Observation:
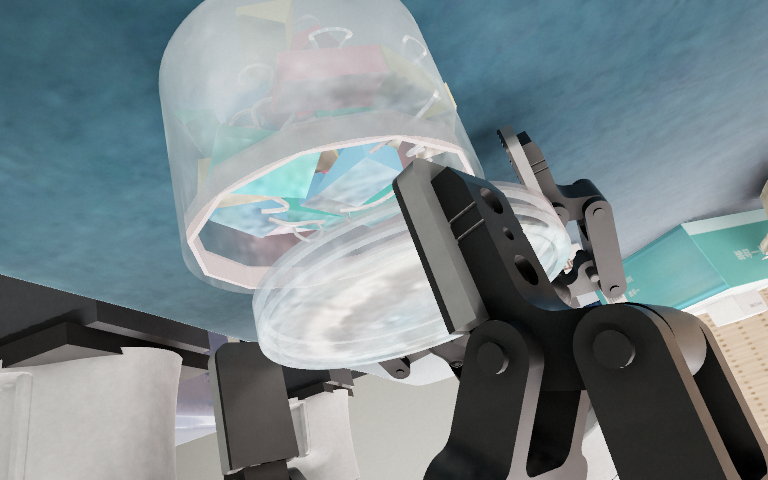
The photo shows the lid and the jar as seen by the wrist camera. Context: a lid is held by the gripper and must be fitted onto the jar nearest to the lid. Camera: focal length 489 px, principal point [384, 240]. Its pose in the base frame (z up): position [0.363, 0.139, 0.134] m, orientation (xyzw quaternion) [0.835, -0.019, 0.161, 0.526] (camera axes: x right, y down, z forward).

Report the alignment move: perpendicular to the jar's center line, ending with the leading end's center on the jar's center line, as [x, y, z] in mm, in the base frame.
[-18.4, 7.2, 0.0]
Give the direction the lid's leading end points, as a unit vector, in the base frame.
[0.01, -0.07, -1.00]
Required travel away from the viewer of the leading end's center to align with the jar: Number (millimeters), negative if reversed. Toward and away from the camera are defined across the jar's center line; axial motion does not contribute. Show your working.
Leading end at [408, 276], jar at [341, 229]
Gap along the axis ≈ 18.6 mm
Pushed straight on, it lands at [391, 228]
Its miss has a component of 14.4 px away from the viewer
Scale that way ≈ 1.26 px/mm
Offset = 14.4 / 1.26 = 11.4 mm
=> -11.4
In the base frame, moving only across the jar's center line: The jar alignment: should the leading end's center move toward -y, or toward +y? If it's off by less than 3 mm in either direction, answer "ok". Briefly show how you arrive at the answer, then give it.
Move to the right ≈ -16.1 mm, along [0.97, 0.24, 0.00]
Move away from the viewer ≈ -11.4 mm, along [0.24, -0.97, 0.00]
y: -16.1 × 0.24 + -11.4 × -0.97 = 7.2 mm
=> +y
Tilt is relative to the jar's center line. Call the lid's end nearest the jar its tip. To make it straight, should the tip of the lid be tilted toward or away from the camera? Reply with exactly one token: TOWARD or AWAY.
TOWARD
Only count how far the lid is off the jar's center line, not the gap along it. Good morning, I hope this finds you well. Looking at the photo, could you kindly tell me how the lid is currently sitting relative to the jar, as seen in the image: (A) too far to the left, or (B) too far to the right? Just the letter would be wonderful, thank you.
B
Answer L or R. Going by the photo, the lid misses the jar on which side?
R
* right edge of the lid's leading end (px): [551, 230]
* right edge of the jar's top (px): [476, 186]
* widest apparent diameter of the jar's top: 295 px
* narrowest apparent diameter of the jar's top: 132 px
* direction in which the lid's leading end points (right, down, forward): [-0.29, -0.84, 0.46]
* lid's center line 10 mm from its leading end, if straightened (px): [417, 304]
